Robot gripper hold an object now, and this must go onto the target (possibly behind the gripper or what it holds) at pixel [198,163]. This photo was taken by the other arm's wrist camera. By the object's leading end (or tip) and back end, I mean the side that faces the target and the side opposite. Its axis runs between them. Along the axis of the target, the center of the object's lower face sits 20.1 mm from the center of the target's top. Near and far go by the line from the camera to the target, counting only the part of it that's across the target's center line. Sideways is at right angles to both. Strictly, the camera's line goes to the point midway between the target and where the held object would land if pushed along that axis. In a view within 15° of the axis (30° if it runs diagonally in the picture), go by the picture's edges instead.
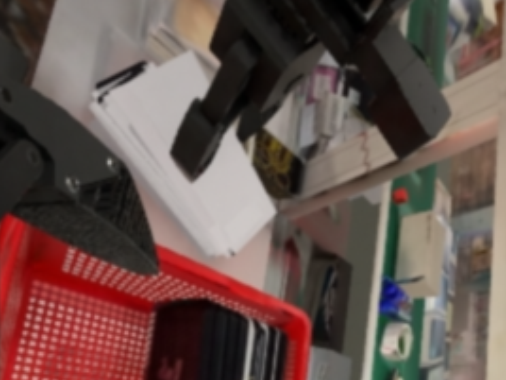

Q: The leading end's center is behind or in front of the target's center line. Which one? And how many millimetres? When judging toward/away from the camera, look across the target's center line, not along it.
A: Can't tell exactly from this view: probably between 3.0 mm in front and 9.0 mm behind. I'd look again from closer, or from another side.

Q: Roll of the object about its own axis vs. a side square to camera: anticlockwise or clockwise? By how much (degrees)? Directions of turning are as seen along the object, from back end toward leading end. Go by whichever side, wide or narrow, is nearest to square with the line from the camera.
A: anticlockwise, 6.4 degrees

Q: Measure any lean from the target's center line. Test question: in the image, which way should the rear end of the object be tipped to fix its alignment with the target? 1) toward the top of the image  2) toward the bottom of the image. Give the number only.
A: 1

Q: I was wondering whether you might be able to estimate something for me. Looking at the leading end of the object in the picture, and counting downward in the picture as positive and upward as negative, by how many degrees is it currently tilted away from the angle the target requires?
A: -4.4°

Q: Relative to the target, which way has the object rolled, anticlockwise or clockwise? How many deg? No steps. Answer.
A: anticlockwise, 1.2 degrees

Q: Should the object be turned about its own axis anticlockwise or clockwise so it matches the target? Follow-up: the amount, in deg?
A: clockwise, 1.2 degrees
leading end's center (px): (214, 159)
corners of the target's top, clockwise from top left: (108, 90), (171, 62), (263, 215), (223, 254)
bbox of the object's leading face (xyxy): [126, 50, 276, 254]
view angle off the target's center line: 42.3 degrees
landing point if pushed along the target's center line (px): (203, 166)
